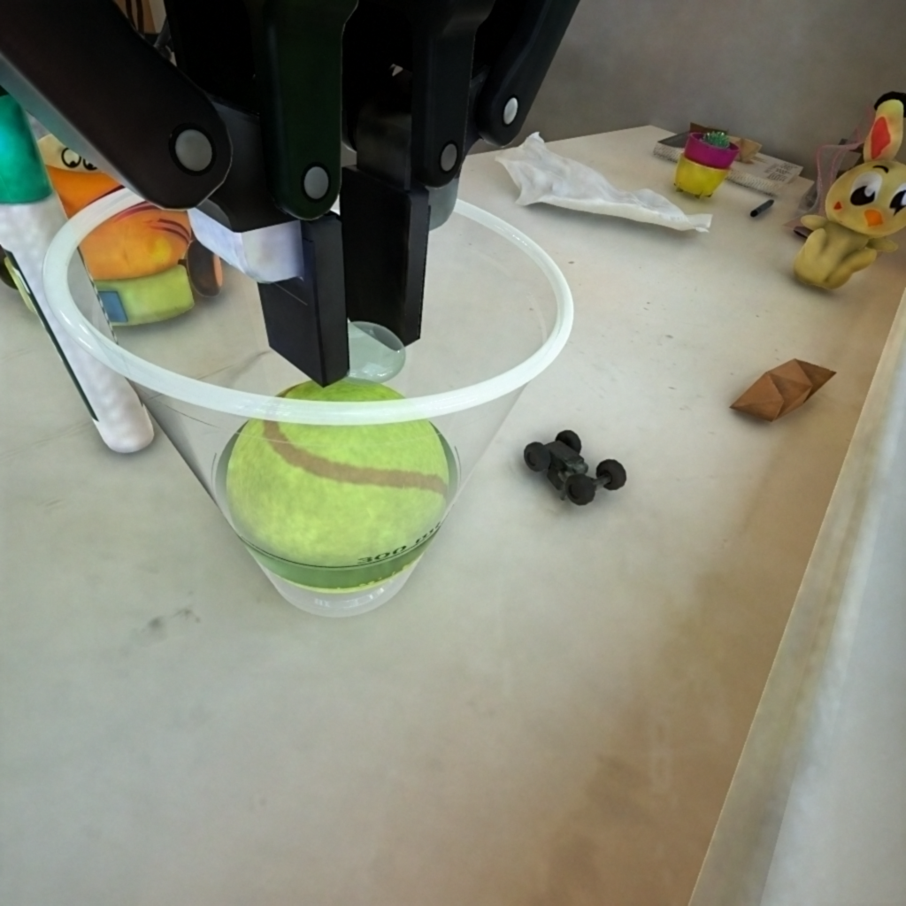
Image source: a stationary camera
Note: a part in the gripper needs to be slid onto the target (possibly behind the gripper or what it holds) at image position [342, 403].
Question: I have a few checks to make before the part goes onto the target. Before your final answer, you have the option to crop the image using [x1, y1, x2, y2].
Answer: [270, 310, 440, 480]
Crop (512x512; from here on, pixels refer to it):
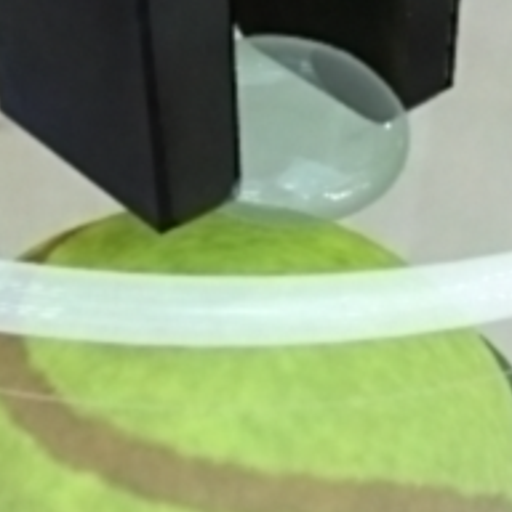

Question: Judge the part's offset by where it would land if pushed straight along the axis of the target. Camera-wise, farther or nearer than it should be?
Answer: Farther

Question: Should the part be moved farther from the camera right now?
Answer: No

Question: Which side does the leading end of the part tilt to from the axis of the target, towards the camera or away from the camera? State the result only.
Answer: Away

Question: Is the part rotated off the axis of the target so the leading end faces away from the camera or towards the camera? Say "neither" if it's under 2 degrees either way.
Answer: Away

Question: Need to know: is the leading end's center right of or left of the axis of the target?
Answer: Right

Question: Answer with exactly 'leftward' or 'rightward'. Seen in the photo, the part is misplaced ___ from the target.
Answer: rightward
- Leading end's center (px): (280, 157)
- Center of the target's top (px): (219, 281)
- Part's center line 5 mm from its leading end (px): (282, 108)
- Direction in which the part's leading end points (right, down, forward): [-0.17, 0.64, 0.75]
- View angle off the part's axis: 51 degrees
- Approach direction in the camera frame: [-0.16, 0.68, 0.72]
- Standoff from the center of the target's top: 1.07 cm
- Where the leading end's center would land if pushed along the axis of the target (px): (277, 256)
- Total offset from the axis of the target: 0.61 cm
